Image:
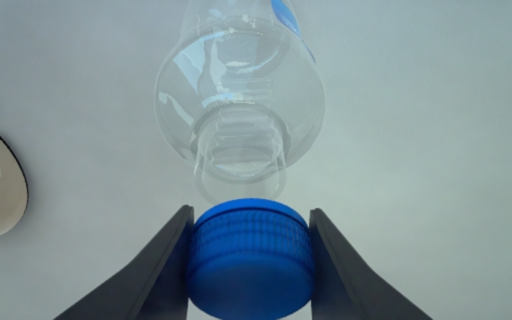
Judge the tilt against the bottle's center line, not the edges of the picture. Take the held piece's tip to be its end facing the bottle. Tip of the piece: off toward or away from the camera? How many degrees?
Toward, 3°
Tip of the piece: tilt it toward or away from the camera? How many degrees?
Away, 3°
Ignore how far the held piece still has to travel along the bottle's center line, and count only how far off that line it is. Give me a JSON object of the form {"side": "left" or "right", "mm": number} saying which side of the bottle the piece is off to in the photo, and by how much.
{"side": "right", "mm": 2.6}
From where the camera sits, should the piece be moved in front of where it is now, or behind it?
in front
